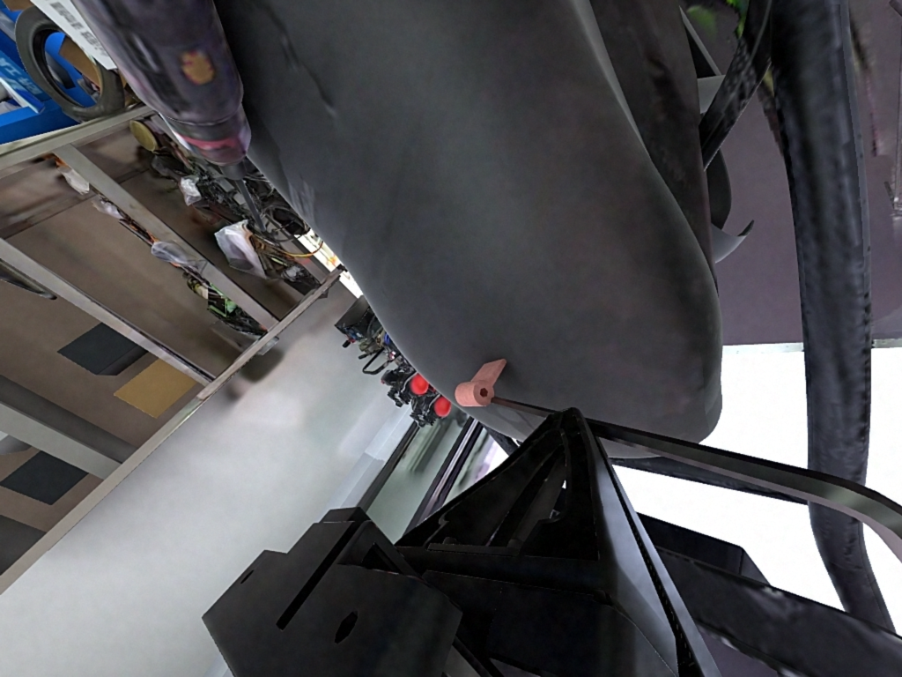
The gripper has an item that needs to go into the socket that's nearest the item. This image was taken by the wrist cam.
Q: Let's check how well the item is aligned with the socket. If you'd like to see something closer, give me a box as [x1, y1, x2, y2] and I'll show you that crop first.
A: [450, 350, 550, 450]
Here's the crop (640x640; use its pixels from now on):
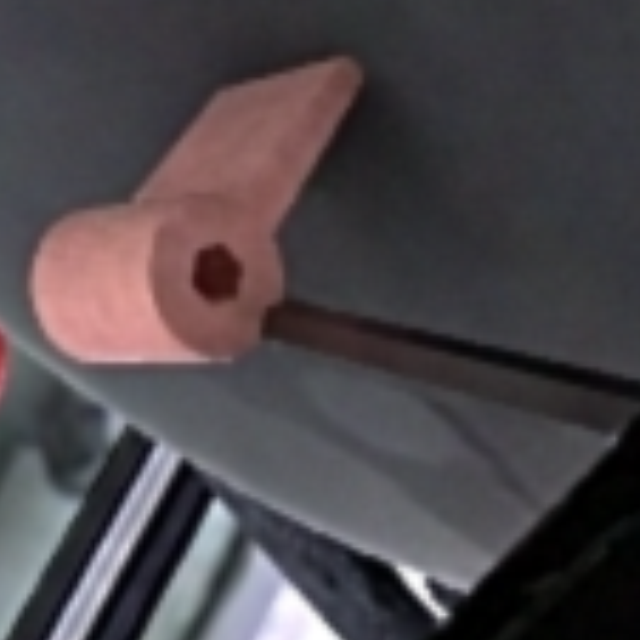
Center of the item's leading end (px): [283, 326]
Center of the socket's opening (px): [217, 274]
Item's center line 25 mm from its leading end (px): [399, 357]
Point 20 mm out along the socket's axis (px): [343, 263]
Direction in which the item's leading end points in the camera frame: [-0.27, 0.09, 0.96]
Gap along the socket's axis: 1.7 mm
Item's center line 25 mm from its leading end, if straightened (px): [453, 318]
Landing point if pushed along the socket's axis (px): [273, 326]
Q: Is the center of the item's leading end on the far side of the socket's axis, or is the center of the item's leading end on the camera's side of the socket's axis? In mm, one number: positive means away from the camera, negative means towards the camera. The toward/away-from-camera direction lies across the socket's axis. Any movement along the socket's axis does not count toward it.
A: 6.4
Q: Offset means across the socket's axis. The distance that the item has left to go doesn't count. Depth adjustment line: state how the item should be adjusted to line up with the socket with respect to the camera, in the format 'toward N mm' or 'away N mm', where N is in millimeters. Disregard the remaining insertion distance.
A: toward 6.4 mm
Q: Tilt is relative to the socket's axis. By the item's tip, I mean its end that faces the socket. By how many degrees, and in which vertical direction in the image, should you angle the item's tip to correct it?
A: 7.0° down
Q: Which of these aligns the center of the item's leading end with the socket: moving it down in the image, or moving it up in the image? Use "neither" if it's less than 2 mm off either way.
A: Up
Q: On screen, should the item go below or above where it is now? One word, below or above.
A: above
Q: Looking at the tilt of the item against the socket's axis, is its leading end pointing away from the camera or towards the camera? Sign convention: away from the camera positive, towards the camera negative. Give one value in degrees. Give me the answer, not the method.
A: 13.7
